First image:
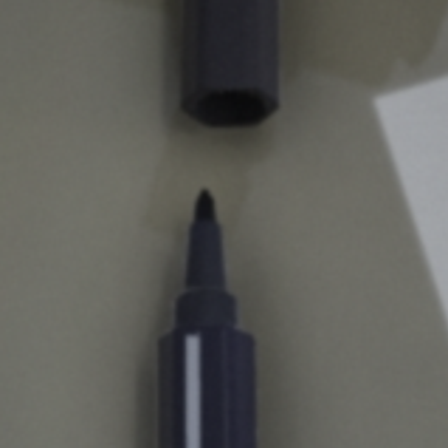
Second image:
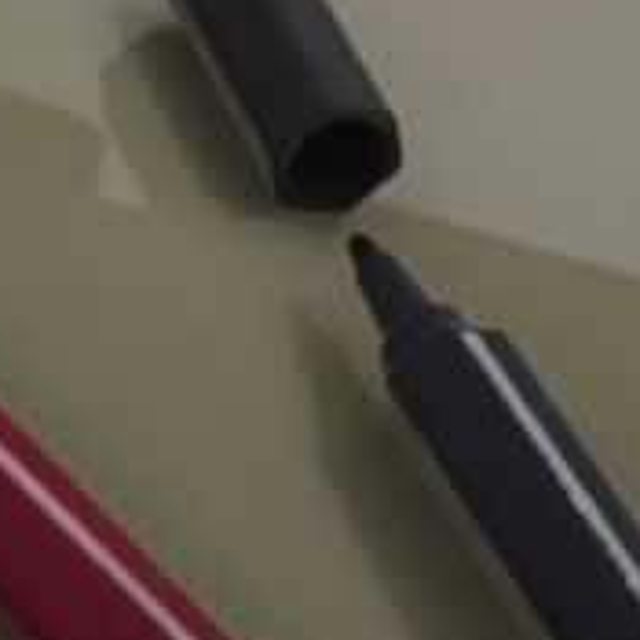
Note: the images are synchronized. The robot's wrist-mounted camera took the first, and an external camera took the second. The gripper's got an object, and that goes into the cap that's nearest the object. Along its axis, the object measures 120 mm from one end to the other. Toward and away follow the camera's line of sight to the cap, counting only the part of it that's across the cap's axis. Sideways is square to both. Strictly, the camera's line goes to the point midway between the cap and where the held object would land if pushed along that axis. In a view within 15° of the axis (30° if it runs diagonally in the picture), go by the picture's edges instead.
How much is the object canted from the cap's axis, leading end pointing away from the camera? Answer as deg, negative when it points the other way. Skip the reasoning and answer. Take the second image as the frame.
+2
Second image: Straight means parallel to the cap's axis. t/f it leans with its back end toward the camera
true
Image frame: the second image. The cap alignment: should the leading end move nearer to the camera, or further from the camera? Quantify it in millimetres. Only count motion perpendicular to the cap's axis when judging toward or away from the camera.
2.3 mm further
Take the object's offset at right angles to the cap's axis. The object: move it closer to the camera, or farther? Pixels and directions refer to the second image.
Farther
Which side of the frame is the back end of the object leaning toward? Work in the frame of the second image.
Right
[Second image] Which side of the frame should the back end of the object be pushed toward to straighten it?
Left
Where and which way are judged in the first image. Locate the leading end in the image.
(204, 188)
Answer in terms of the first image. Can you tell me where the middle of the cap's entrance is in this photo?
(230, 108)
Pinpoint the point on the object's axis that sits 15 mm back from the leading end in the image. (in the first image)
(206, 314)
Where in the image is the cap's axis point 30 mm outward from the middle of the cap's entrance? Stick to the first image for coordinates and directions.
(230, 365)
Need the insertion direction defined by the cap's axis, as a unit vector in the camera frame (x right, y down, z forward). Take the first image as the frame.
[0.00, -1.00, 0.10]
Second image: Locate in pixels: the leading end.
(352, 234)
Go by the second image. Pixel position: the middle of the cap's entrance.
(338, 161)
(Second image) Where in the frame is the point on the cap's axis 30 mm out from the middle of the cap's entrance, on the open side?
(487, 421)
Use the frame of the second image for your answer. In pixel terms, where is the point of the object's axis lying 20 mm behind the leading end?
(462, 398)
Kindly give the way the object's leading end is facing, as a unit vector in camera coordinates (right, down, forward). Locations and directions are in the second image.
[-0.40, -0.58, 0.71]
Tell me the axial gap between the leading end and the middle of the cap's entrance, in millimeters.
9.6
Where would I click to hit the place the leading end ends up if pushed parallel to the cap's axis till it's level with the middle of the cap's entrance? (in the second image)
(307, 154)
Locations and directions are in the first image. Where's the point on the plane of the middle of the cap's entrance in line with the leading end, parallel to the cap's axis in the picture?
(205, 107)
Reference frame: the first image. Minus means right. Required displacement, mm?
-2.9 mm
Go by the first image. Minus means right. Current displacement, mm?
2.9 mm
